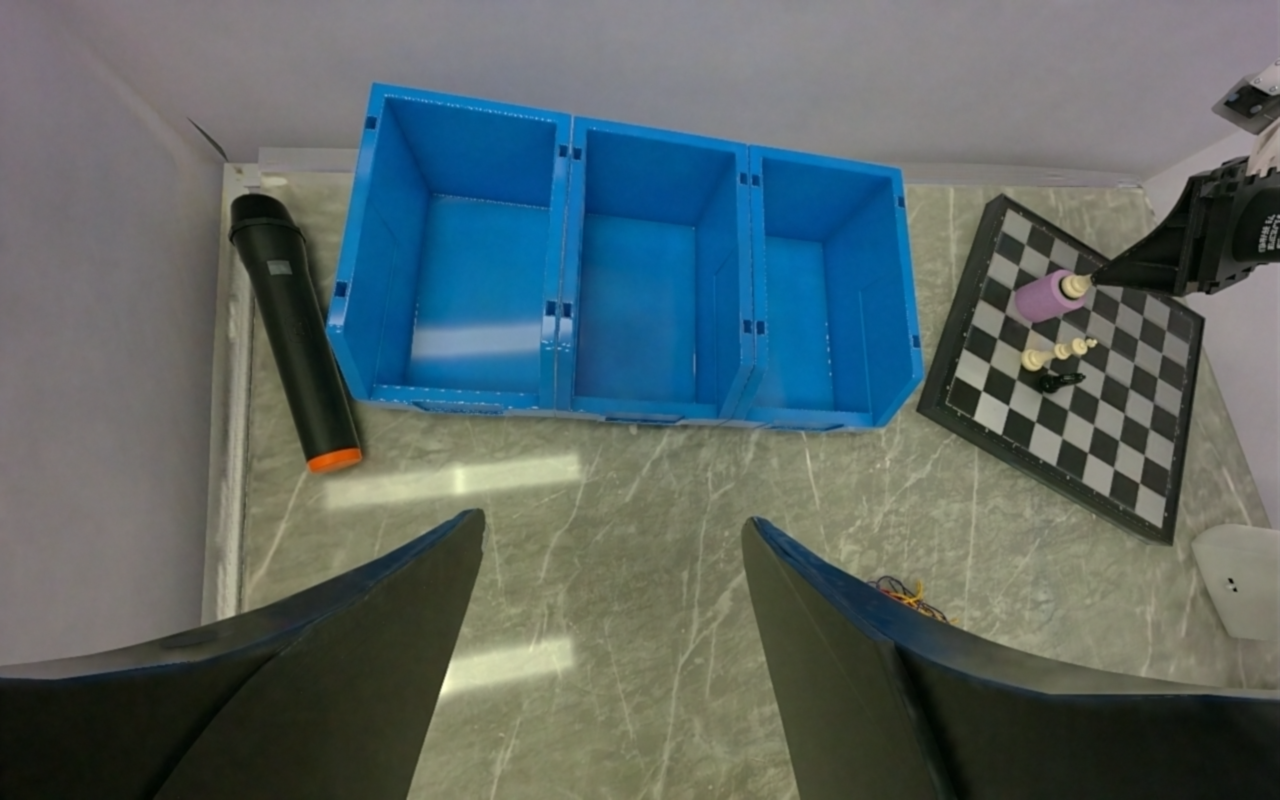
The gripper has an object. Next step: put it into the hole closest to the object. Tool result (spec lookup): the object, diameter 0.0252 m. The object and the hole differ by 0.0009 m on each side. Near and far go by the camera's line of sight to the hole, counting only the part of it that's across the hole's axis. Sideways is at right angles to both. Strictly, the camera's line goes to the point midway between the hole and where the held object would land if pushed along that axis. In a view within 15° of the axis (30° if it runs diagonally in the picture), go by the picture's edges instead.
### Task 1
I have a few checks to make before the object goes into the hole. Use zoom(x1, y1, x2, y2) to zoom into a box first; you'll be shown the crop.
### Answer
zoom(1020, 240, 1120, 340)
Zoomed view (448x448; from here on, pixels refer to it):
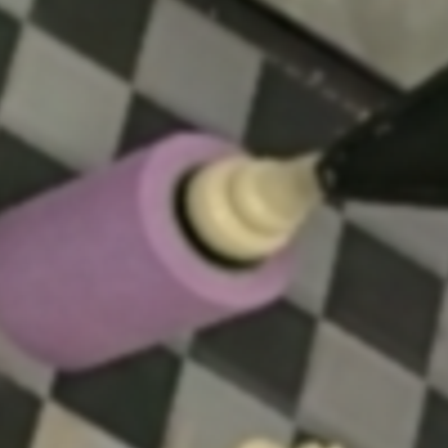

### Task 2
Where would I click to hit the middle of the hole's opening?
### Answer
(220, 218)

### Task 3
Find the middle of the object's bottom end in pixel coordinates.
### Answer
(231, 212)

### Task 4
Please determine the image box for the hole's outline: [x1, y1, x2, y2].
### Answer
[173, 168, 266, 269]

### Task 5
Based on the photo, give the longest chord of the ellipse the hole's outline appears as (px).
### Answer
113

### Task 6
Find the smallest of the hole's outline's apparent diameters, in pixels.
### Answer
79

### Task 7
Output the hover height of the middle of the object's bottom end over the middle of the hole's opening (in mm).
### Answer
1.1

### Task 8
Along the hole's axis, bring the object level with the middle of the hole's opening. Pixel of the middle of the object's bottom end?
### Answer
(226, 214)

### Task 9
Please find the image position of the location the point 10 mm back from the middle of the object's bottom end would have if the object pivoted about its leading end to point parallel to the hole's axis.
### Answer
(277, 193)

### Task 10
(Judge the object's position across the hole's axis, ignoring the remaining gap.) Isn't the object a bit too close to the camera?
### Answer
No

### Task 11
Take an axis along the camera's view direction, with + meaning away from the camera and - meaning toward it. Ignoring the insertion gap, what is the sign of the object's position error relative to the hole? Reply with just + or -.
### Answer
+

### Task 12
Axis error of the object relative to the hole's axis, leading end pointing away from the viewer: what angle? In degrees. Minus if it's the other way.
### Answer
3
